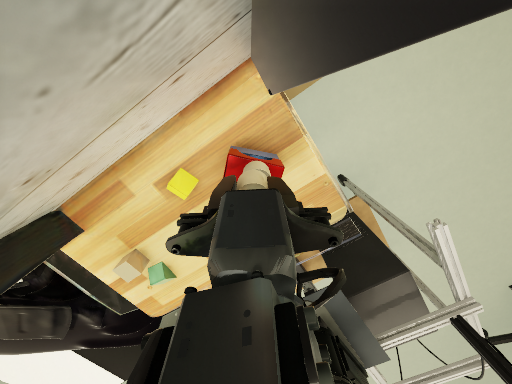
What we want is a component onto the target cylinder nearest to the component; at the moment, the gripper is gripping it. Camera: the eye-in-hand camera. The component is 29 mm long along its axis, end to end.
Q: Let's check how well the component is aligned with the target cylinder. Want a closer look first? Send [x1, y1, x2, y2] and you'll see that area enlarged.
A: [200, 140, 300, 240]
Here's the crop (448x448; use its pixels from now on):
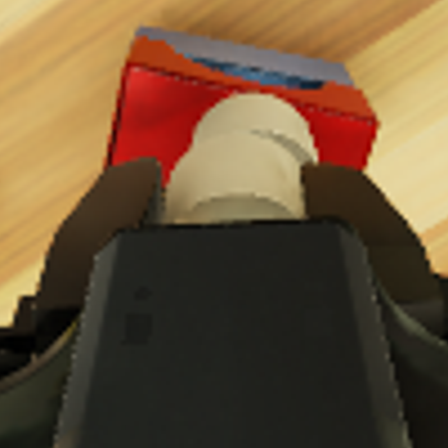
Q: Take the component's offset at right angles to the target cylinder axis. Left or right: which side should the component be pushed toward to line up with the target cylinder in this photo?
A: right
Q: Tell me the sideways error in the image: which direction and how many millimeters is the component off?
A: Left, 3.6 mm
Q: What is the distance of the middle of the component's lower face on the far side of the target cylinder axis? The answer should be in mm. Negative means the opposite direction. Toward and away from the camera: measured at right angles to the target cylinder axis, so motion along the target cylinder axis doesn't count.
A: -2.1
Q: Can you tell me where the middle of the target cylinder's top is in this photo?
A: (256, 196)
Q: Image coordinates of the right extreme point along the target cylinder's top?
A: (326, 192)
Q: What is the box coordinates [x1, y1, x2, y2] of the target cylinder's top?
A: [186, 130, 325, 259]
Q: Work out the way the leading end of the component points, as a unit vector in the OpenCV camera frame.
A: [-0.02, -0.43, 0.90]
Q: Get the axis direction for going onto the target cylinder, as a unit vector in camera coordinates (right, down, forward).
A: [-0.03, -0.40, 0.92]
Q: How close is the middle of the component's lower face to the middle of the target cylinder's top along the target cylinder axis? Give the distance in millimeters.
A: Can't tell exactly at this size: about 0 to 11 mm. A closer look would settle it.
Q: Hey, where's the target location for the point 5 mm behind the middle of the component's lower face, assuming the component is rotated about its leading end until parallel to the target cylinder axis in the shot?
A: (238, 210)
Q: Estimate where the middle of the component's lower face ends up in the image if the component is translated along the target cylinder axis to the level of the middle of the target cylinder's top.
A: (237, 188)
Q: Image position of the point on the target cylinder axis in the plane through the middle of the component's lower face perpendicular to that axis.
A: (257, 209)
